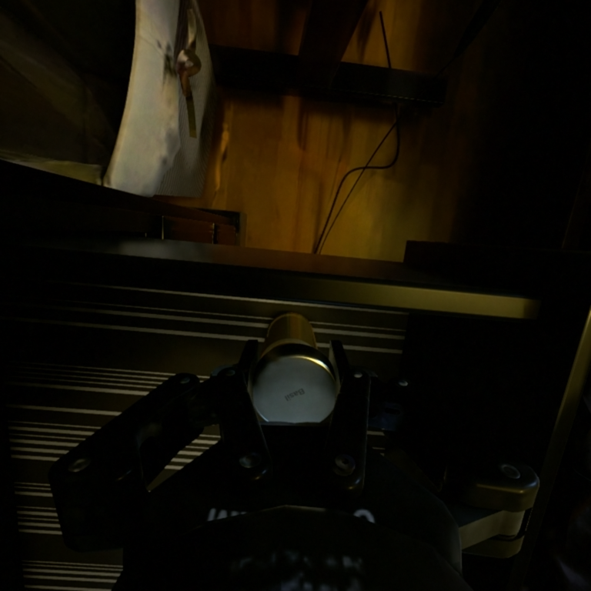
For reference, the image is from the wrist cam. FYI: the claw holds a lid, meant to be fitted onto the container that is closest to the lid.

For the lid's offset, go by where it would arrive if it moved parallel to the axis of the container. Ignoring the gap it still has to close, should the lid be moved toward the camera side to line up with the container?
No

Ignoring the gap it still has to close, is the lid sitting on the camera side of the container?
Yes

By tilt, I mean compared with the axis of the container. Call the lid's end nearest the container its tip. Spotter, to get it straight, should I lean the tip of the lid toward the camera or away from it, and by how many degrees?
Away from the camera, 6°

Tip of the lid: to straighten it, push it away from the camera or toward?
Away

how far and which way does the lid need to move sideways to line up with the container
2.6 mm left

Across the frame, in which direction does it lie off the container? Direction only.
right
